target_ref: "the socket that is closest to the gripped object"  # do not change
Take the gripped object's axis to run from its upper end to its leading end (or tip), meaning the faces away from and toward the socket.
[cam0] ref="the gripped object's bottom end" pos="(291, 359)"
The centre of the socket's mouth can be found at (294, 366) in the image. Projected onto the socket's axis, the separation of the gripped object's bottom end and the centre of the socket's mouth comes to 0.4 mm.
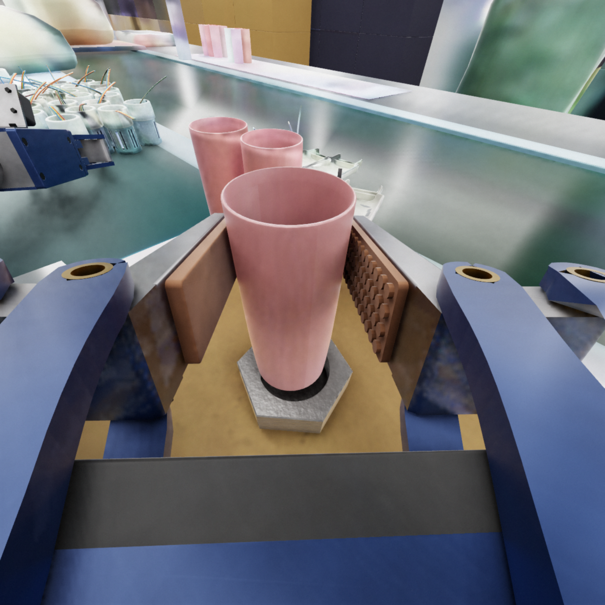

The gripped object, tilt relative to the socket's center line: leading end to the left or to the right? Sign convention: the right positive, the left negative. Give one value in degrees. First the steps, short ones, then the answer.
Leading end at (291, 359)
50 mm back along its center line: (290, 294)
If it were straight, that would be at (291, 296)
The difference has a component of 1.1 px to the left
At about 2.49 px/mm, that's 1.1 / 2.49 = 0.4 mm
Its upper end leans asin(0.4 / 50) = 0° that way
Final answer: 0

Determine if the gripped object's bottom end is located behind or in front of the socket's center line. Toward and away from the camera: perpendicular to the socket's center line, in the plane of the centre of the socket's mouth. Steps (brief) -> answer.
Leading end at (291, 359), socket at (294, 366)
Gap along the axis ≈ 0.4 mm
Pushed straight in, it lands at (290, 360)
Its miss has a component of 5.8 px away from the viewer
Scale that way ≈ 1.67 px/mm
Offset = 5.8 / 1.67 = 3.5 mm
Final answer: behind

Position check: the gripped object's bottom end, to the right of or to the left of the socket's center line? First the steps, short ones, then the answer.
Leading end at (291, 359), socket at (294, 366)
Gap along the axis ≈ 0.4 mm
Pushed straight in, it lands at (290, 360)
Its miss has a component of 3.7 px to the left
Scale that way ≈ 1.86 px/mm
Offset = 3.7 / 1.86 = 2.0 mm
Final answer: left

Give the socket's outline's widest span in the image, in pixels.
71 px

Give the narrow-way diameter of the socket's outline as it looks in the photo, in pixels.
64 px

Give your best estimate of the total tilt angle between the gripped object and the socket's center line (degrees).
1°
